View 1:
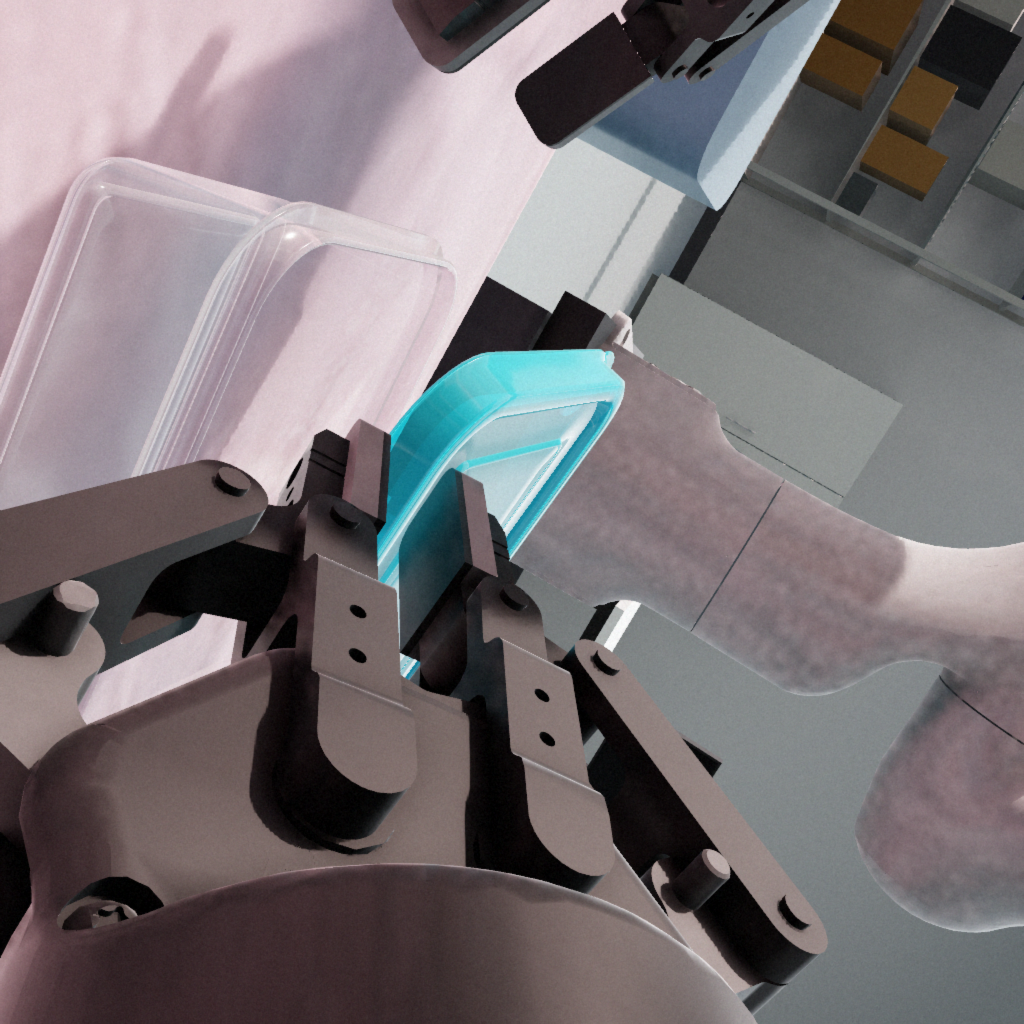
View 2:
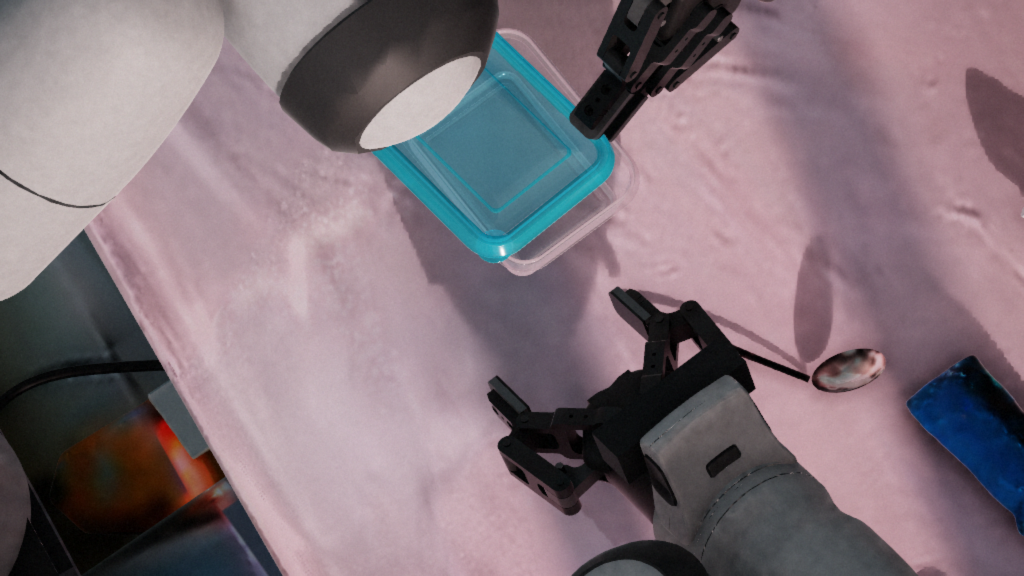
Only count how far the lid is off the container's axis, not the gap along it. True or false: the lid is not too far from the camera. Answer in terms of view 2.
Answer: True
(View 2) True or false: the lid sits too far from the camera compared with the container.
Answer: False
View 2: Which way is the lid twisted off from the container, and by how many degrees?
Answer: Counterclockwise, 4.2°
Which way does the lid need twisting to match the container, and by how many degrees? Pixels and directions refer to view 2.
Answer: Clockwise, 4.2°
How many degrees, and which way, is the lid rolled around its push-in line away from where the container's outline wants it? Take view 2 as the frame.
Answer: 4.2° counterclockwise.
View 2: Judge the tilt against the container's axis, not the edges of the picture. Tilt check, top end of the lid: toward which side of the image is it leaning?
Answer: Left
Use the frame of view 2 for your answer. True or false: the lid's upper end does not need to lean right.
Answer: false
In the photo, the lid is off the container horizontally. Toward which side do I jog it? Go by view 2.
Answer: The right side
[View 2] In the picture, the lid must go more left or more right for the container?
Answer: More right
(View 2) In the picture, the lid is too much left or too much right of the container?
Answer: Too much left
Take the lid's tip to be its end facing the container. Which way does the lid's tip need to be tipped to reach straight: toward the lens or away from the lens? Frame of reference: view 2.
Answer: Away from the lens, by 9.4°.
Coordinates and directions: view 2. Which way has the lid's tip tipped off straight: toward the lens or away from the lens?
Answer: Toward the lens, by 9.4°.
